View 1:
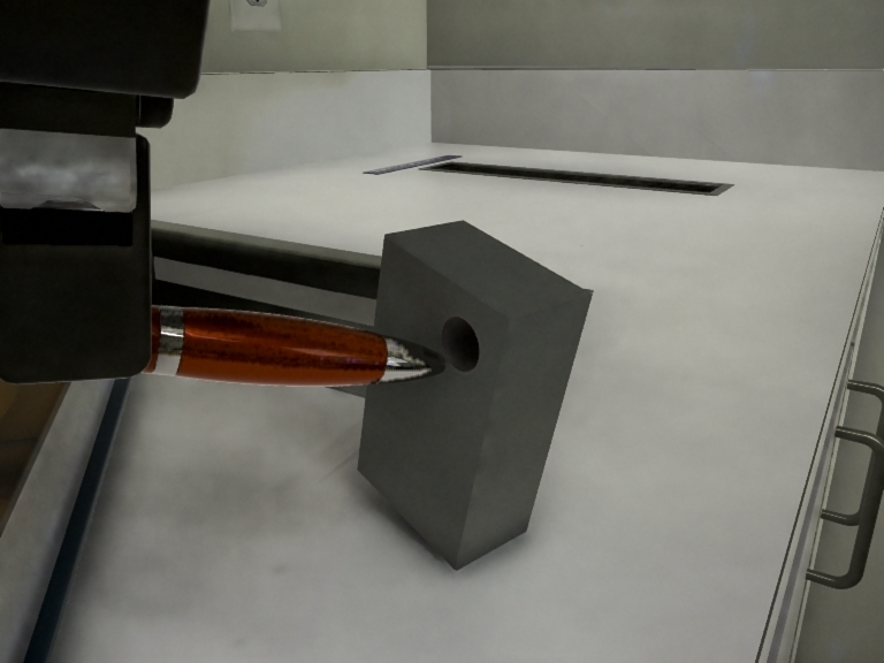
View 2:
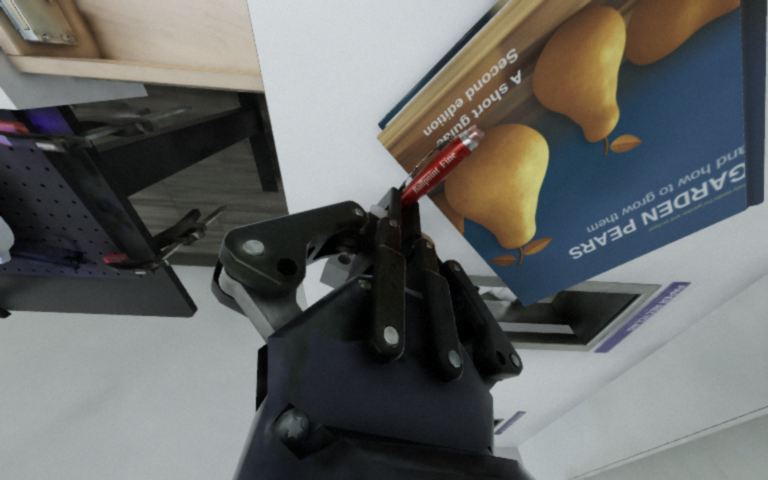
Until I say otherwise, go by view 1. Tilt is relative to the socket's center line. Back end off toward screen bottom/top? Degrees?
Toward screen top, 20°
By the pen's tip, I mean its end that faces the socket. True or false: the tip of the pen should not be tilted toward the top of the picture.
False
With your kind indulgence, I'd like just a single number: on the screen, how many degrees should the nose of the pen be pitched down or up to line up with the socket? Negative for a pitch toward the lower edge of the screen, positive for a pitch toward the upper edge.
+20°
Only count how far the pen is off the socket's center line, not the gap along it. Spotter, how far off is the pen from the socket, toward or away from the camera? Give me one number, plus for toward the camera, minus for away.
-3.5 mm
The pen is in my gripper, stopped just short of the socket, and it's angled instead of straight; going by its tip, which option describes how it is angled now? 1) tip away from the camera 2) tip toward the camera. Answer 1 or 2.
2
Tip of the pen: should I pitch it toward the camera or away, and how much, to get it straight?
Away, 5°
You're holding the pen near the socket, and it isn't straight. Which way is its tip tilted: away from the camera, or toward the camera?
toward
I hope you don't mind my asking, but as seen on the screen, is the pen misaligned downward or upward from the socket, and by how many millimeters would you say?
Downward, 2.8 mm
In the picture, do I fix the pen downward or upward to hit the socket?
Fix it upward in the picture.
